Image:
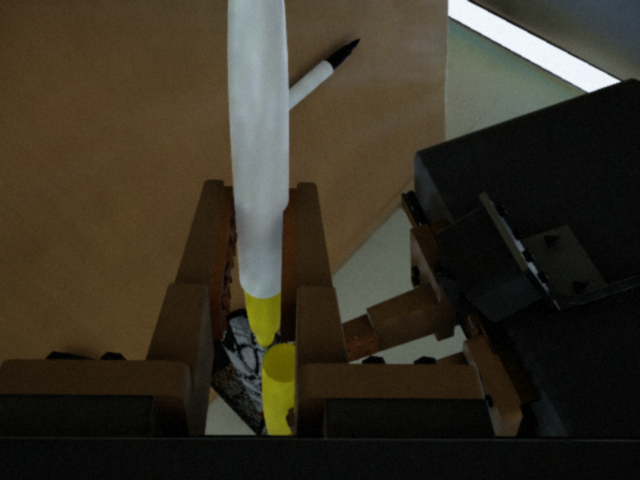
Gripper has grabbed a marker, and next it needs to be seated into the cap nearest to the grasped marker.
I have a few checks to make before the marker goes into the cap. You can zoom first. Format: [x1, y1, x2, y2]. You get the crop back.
[170, 270, 300, 400]
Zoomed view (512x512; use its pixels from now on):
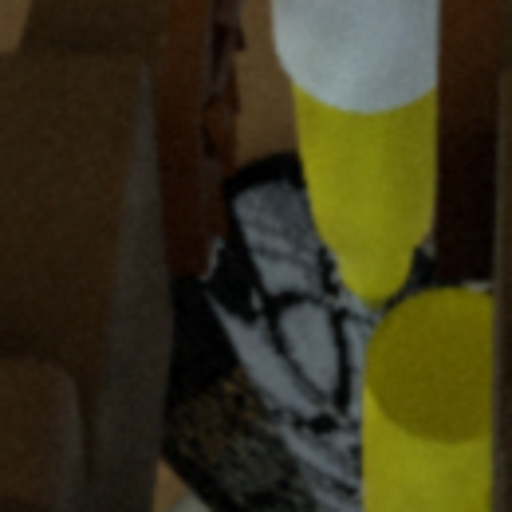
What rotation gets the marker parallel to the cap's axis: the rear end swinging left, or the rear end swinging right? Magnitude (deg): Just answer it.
0 degrees
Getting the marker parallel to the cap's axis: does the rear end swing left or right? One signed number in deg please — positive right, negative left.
0
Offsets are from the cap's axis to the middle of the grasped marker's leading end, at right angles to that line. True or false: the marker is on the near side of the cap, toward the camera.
False
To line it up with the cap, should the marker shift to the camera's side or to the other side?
the camera's side
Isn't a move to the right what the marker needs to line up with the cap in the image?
Yes
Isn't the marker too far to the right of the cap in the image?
No
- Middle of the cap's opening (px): (451, 364)
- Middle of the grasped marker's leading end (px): (375, 305)
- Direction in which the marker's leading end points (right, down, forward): [-0.05, 0.61, 0.79]
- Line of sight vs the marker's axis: 28 degrees
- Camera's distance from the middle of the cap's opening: 20.6 cm
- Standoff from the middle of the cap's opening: 3.8 mm
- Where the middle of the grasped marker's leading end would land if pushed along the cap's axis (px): (375, 330)
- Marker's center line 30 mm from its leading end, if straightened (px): (373, 87)
